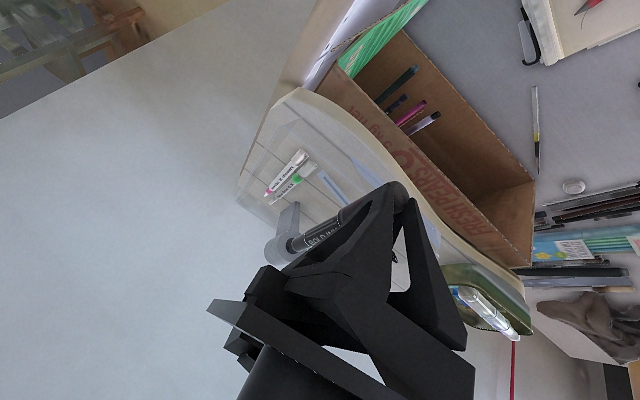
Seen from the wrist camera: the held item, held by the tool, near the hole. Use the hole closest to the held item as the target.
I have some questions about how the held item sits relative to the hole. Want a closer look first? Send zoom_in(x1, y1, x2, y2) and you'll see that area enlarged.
zoom_in(250, 200, 350, 300)
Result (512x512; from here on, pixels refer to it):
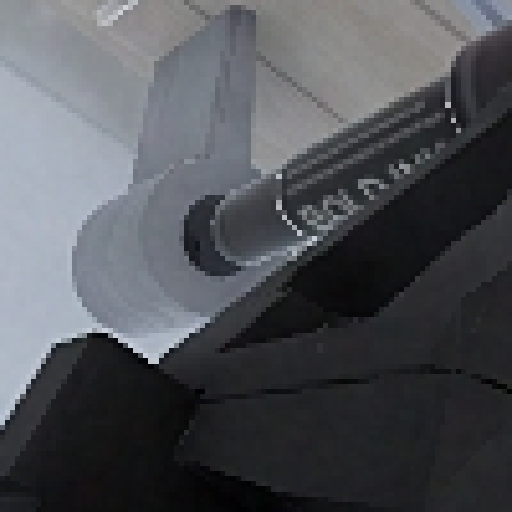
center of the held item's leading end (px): (236,231)
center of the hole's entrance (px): (219,235)
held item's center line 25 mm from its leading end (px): (292,203)
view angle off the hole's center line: 23.3°
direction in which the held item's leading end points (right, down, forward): [-0.51, 0.36, 0.79]
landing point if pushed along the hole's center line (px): (207,241)
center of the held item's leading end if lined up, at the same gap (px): (248,224)
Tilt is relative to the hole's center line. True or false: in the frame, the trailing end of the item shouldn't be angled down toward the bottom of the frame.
False
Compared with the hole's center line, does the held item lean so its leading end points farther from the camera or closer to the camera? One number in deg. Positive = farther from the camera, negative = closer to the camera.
-4.0
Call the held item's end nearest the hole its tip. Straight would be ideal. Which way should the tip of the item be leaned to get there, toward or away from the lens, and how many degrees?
Away from the lens, 4.0°
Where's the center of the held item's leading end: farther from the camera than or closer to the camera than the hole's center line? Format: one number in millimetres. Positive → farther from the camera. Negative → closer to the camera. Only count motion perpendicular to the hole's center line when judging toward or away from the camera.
-3.1
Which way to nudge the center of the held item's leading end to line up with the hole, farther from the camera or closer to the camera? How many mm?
3.1 mm farther
